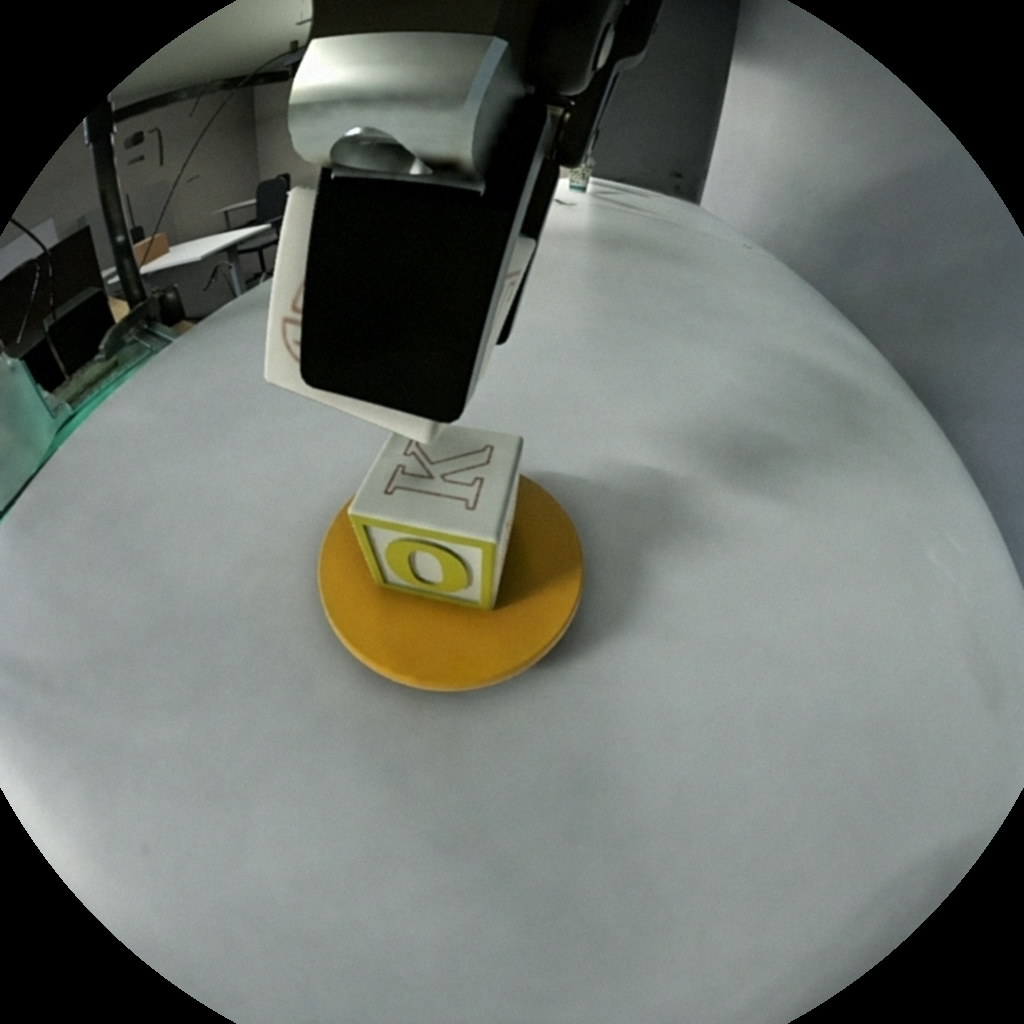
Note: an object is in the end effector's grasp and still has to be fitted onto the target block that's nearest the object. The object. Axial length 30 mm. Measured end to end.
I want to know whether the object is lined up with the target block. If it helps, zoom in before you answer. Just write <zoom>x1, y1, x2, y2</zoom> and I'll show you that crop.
<zoom>140, 170, 620, 650</zoom>
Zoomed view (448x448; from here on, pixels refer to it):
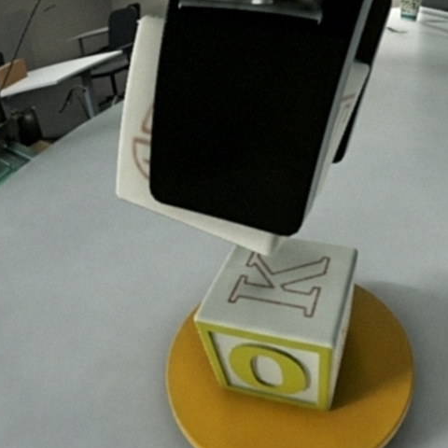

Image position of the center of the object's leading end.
[226, 194]

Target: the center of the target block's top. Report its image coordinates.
[281, 278]

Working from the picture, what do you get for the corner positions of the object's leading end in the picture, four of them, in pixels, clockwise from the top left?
[112, 199], [199, 152], [319, 196], [271, 262]

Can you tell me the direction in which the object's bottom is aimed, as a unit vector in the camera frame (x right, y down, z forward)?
[-0.35, 0.70, 0.62]

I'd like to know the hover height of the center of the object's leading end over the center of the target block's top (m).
0.0205 m

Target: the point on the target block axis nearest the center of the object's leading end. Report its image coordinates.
[276, 199]

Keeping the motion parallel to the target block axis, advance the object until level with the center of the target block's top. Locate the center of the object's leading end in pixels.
[239, 272]

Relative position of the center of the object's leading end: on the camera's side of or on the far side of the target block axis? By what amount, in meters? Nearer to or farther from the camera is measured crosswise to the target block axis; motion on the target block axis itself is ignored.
Far side, 0.0038 m

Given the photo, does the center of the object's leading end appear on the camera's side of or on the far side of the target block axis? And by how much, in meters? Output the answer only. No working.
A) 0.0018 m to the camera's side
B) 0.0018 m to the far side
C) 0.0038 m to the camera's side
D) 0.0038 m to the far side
D

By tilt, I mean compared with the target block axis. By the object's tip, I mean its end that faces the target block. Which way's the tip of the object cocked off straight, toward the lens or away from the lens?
Toward

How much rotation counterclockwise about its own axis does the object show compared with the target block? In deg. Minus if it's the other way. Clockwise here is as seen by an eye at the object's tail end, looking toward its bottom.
-3
